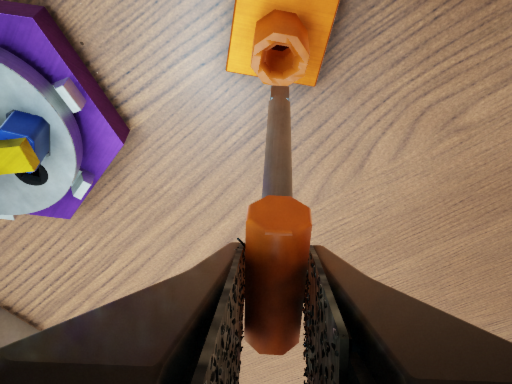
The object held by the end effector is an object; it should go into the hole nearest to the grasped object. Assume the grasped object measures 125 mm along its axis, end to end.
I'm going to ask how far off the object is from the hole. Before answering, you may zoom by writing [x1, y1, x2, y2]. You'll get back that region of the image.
[220, 20, 350, 150]
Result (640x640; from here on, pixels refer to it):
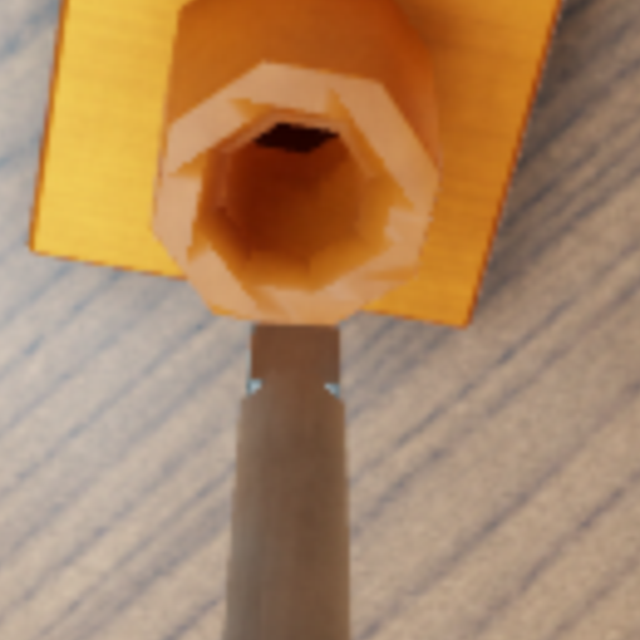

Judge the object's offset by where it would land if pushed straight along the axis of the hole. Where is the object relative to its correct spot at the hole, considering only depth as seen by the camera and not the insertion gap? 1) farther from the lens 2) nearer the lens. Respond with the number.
1

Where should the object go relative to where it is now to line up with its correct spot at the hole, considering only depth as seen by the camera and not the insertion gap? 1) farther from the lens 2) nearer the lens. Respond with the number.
2

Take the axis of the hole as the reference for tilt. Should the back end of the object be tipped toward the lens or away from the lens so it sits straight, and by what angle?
Away from the lens, 7.6°

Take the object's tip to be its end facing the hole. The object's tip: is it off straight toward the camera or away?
Away, by 7.6°.
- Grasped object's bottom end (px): [293, 354]
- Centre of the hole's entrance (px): [294, 202]
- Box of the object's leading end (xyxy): [253, 316, 334, 392]
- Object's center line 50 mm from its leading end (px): [287, 613]
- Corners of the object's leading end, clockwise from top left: [256, 316], [334, 319], [329, 392], [253, 389]
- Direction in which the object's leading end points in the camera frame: [0.05, -0.56, 0.83]
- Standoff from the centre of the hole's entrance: 16 mm
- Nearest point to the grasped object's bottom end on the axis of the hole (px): [294, 282]
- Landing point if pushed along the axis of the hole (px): [293, 272]
